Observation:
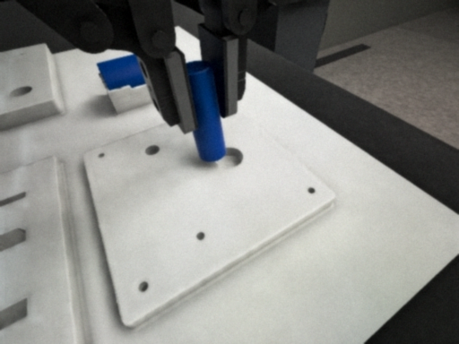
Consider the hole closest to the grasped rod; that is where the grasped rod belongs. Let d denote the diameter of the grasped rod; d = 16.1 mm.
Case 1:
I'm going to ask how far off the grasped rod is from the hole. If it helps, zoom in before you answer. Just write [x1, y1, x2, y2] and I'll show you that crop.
[160, 70, 310, 220]
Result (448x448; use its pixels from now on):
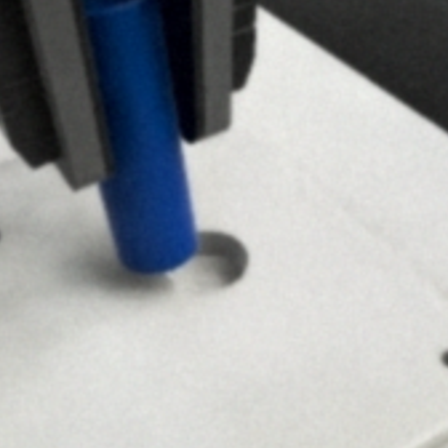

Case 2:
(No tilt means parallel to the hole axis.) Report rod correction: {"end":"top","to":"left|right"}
{"end":"top","to":"right"}

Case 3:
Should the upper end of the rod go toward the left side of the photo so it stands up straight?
No

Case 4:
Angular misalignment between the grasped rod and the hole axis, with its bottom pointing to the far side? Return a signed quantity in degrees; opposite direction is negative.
-5

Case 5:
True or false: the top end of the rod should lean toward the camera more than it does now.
True

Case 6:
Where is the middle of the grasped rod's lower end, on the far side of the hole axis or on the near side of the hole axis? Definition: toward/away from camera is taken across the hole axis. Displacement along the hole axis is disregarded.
Near side

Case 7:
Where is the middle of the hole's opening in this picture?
(205, 259)

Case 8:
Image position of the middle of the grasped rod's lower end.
(158, 248)

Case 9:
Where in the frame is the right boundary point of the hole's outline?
(247, 255)

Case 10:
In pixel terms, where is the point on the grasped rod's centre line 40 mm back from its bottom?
(113, 51)

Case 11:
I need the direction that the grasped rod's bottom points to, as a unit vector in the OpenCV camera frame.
[0.12, 0.72, 0.69]

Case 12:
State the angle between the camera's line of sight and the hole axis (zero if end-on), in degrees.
46°

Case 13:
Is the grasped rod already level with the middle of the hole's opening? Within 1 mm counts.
No

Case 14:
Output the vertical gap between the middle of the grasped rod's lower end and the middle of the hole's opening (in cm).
0.56 cm

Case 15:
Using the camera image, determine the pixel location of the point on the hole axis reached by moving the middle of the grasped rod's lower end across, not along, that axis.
(204, 239)

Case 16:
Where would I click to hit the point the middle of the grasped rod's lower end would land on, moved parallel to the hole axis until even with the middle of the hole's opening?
(160, 268)
